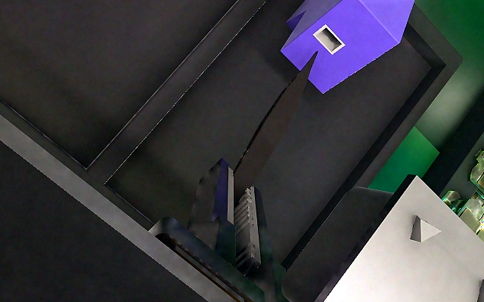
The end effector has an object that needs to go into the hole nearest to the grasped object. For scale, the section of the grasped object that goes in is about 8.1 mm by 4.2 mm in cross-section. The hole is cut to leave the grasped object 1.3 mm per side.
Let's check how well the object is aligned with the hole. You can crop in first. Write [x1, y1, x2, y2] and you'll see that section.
[290, 10, 390, 110]
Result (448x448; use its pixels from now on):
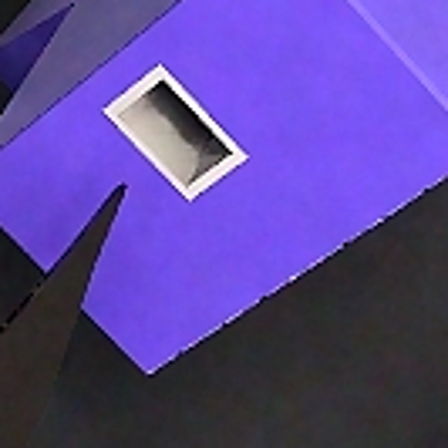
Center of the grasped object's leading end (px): [120, 188]
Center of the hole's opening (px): [174, 133]
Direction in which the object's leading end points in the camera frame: [0.43, -0.68, 0.59]
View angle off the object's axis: 40 degrees
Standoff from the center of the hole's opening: 2.7 mm
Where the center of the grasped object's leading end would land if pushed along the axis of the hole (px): [128, 175]
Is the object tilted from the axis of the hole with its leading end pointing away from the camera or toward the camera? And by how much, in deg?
5 degrees toward
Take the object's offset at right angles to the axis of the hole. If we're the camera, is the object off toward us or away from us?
away from us
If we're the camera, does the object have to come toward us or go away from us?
toward us
